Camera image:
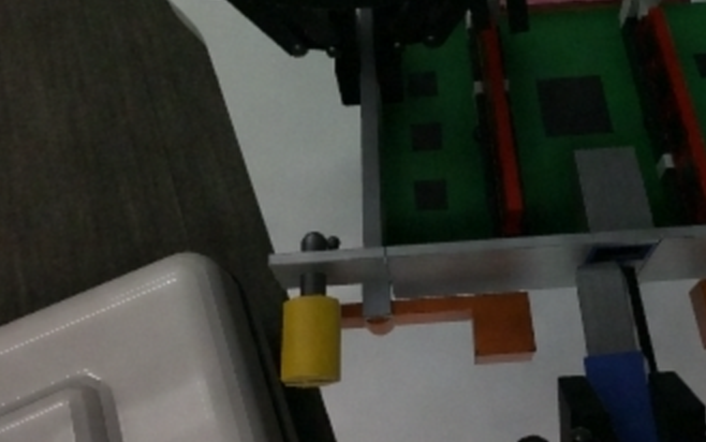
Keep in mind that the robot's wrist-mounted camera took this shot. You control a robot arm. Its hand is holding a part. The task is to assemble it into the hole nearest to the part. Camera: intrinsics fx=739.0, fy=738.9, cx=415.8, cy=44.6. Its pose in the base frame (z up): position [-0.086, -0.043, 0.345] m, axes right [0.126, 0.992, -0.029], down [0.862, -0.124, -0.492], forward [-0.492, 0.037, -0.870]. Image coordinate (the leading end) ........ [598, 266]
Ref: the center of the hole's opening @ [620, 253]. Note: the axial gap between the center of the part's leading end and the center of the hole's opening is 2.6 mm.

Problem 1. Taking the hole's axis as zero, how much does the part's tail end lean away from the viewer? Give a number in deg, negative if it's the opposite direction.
-1
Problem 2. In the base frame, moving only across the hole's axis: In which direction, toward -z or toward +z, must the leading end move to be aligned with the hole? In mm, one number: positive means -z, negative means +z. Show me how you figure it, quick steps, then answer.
Move to the right ≈ 6.3 mm, along [0.05, 0.97, 0.24]
Move away from the viewer ≈ 0.3 mm, along [0.10, 0.23, -0.97]
z: 6.3 × 0.24 + 0.3 × -0.97 = 1.2 mm
Answer: -1.2
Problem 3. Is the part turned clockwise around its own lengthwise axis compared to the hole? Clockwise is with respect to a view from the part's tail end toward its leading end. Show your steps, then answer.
Across its leading end, its midline runs from [578, 269] to [619, 263]
Matched to the hole, that would run from [577, 267] to [619, 265]
So it's rolled about 20° anticlockwise
Answer: No
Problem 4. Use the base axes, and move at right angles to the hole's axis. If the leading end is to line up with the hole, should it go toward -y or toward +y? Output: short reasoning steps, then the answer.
Move to the right ≈ 6.3 mm, along [0.05, 0.97, 0.24]
Move away from the viewer ≈ 0.3 mm, along [0.10, 0.23, -0.97]
y: 6.3 × 0.97 + 0.3 × 0.23 = 6.2 mm
Answer: +y
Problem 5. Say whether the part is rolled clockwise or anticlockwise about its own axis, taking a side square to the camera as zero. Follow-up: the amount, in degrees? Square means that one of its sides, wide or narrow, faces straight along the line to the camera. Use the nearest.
7° anticlockwise
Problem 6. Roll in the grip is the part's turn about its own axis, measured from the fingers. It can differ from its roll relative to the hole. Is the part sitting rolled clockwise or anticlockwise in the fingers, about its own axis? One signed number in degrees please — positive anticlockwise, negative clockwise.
20
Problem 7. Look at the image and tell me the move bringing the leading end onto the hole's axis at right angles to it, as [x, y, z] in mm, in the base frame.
[0.3, 6.2, 1.2]
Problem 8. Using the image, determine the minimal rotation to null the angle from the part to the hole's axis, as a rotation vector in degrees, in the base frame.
[0, 1, 1]
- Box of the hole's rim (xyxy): [593, 245, 649, 261]
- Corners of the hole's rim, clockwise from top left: [599, 248], [649, 245], [641, 258], [593, 261]
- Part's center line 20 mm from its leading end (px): [613, 345]
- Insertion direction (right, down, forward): [-0.05, -0.82, 0.57]
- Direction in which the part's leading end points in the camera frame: [-0.04, -0.82, 0.58]
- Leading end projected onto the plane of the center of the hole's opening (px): [596, 256]
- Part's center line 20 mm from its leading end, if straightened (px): [614, 345]
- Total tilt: 1°
